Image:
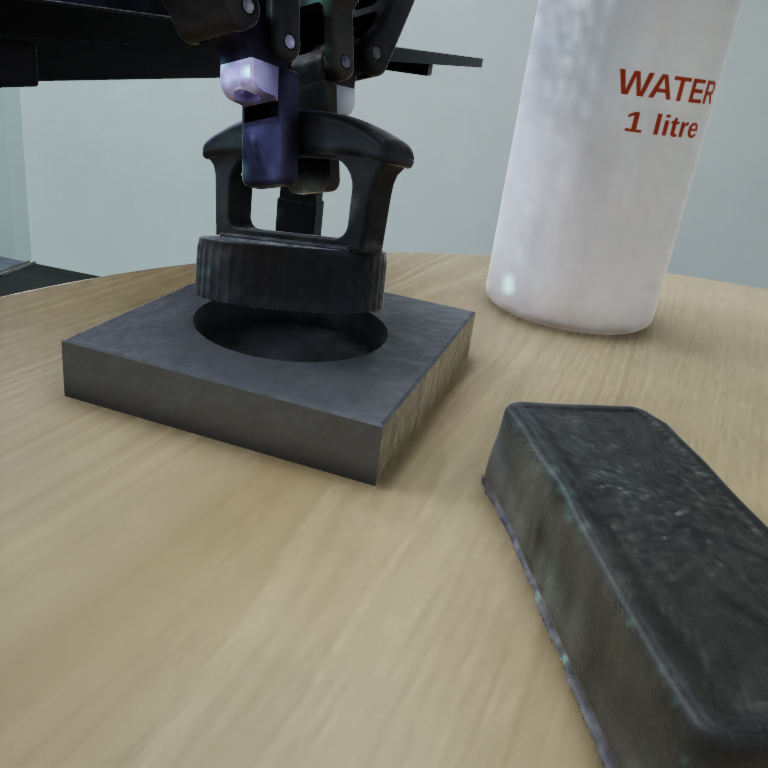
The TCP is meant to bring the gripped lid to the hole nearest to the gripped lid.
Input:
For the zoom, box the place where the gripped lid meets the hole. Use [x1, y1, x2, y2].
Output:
[70, 20, 420, 370]
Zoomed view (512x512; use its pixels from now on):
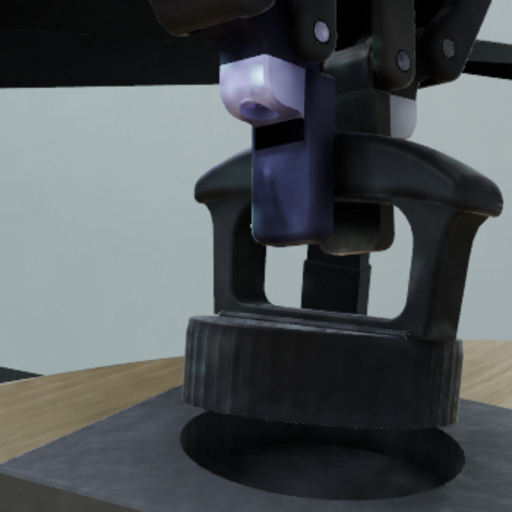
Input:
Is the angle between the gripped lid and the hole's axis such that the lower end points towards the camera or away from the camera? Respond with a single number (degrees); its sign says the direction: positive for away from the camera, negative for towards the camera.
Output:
-13
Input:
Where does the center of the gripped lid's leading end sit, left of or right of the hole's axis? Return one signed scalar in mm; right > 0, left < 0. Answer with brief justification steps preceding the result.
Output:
Lower end at (321, 410), hole at (325, 443)
Gap along the axis ≈ 9.1 mm
Pushed straight in, it lands at (319, 444)
Its miss has a component of 5.5 px left
Scale that way ≈ 3.92 px/mm
Offset = 5.5 / 3.92 = 1.4 mm
=> -1.4
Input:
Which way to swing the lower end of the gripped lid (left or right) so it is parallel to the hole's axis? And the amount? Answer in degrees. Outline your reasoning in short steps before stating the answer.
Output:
Lower end at (321, 410)
50 mm back along its center line: (334, 206)
If it were straight, that would be at (336, 208)
The difference has a component of 2.1 px left
At about 4.21 px/mm, that's 2.1 / 4.21 = 0.5 mm
Its upper end leans asin(0.5 / 50) = 1° that way, so its lower end points right
=> Left, 1°
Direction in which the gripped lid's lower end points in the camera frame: [-0.09, 0.98, 0.20]
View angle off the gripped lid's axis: 84°
